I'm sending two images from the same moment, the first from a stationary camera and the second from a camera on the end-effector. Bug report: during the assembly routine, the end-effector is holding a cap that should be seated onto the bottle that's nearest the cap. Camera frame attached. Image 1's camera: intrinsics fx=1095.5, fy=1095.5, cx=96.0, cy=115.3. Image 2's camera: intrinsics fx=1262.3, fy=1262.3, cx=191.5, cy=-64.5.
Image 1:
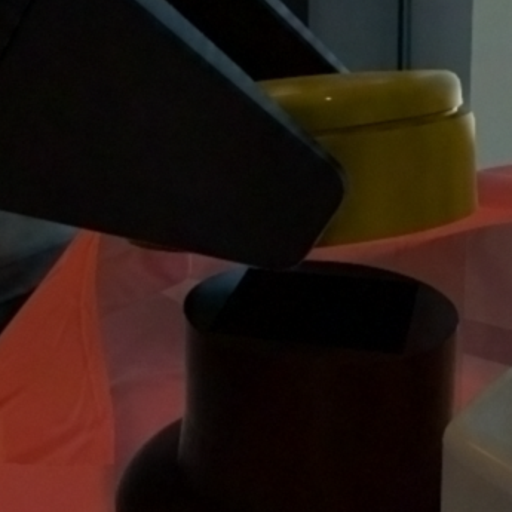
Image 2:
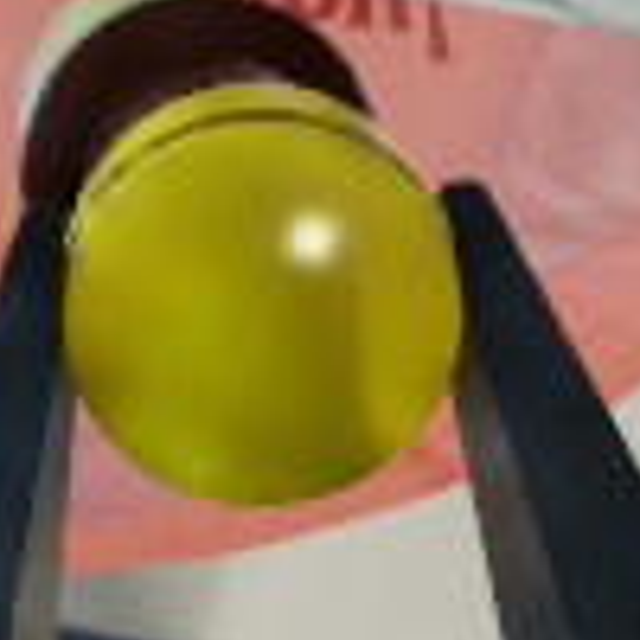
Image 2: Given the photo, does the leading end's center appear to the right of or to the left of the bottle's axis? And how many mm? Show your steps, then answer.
Leading end at [254, 262], bottle at [234, 216]
Gap along the axis ≈ 10.5 mm
Pushed straight on, it lands at [239, 238]
Its miss has a component of 4.8 px right
Scale that way ≈ 8.61 px/mm
Offset = 4.8 / 8.61 = 0.6 mm
So: right, 0.6 mm
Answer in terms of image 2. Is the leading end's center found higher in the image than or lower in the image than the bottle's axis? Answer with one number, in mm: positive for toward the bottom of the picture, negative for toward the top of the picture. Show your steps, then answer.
Leading end at [254, 262], bottle at [234, 216]
Gap along the axis ≈ 10.5 mm
Pushed straight on, it lands at [239, 238]
Its miss has a component of 21.3 px toward the bottom of the picture
Scale that way ≈ 8.69 px/mm
Offset = 21.3 / 8.69 = 2.5 mm
So: 2.5
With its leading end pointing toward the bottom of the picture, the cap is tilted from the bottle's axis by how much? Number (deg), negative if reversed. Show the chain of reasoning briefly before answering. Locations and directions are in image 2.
Leading end at [254, 262]
10 mm back along its center line: [260, 304]
If it were straight, that would be at [271, 289]
The difference has a component of 15.1 px toward the bottom of the picture
At about 10.1 px/mm, that's 15.1 / 10.1 = 1.5 mm
Its tail end leans asin(1.5 / 10) = 9° that way, so its leading end points toward the top of the picture
So: -9
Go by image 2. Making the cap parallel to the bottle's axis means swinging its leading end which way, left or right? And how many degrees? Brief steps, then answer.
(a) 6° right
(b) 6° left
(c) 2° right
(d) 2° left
Leading end at [254, 262]
10 mm back along its center line: [260, 304]
If it were straight, that would be at [271, 289]
The difference has a component of 11.2 px left
At about 9.99 px/mm, that's 11.2 / 9.99 = 1.1 mm
Its tail end leans asin(1.1 / 10) = 6° that way, so its leading end points right
So: b
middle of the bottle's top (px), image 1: [317, 305]
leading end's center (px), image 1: [296, 218]
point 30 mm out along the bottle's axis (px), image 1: [320, 49]
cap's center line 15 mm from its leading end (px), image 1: [282, 88]
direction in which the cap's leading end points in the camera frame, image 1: [0.12, 0.99, 0.04]
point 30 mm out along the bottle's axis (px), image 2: [284, 292]
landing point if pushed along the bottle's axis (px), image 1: [295, 304]
